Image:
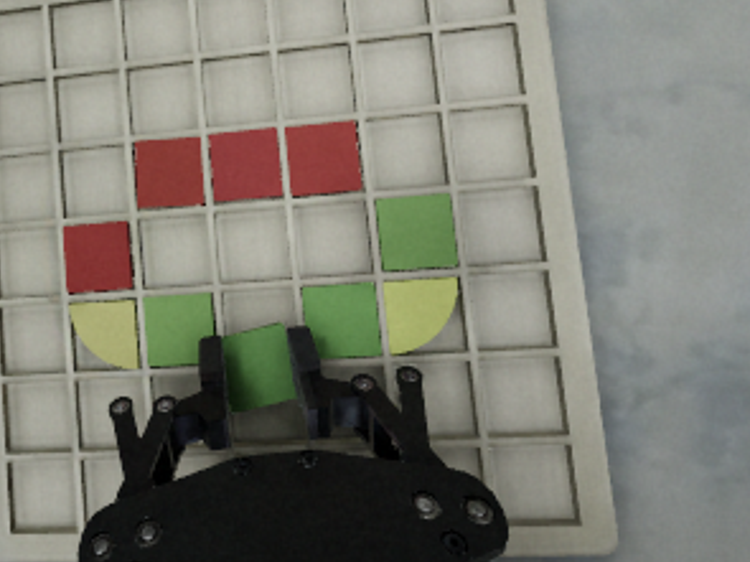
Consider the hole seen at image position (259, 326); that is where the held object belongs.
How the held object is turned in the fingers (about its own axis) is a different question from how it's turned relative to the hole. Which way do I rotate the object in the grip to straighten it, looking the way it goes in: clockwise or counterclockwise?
clockwise
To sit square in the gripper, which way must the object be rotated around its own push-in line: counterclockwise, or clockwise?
It must be rotated clockwise, by 8 degrees.
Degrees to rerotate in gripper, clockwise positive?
+8°
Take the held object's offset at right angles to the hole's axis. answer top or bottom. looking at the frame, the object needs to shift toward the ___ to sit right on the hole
top
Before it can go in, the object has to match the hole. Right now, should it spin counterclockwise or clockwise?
clockwise
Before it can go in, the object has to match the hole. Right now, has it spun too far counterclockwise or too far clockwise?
counterclockwise
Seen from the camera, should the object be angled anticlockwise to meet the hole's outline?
No
